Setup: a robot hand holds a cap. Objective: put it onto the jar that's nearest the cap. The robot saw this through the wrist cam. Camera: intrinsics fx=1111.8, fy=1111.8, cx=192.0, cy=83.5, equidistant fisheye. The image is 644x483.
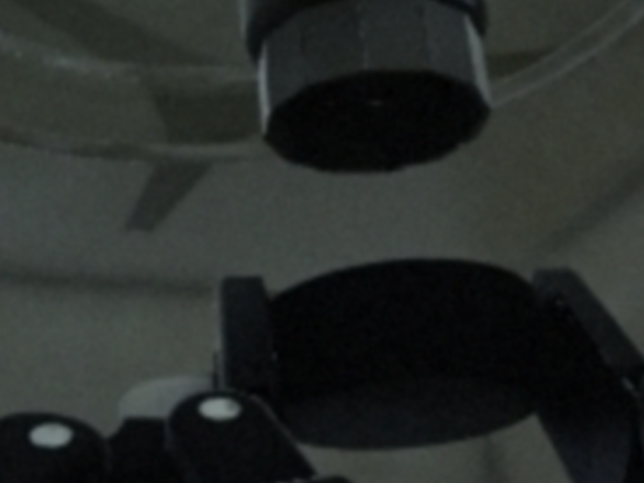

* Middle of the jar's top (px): (377, 126)
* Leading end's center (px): (398, 309)
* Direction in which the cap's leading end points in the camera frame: [0.00, -0.84, 0.54]
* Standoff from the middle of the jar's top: 30 mm
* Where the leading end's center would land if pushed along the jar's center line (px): (380, 133)
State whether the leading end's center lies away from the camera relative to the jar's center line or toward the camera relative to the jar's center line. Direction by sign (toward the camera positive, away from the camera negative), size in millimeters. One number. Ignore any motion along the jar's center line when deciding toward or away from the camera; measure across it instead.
-3
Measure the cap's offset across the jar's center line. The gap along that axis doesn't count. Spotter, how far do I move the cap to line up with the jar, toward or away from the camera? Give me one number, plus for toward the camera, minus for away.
+3 mm
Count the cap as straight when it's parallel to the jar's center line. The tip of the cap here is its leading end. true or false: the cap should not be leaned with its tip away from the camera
true
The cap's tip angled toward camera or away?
away
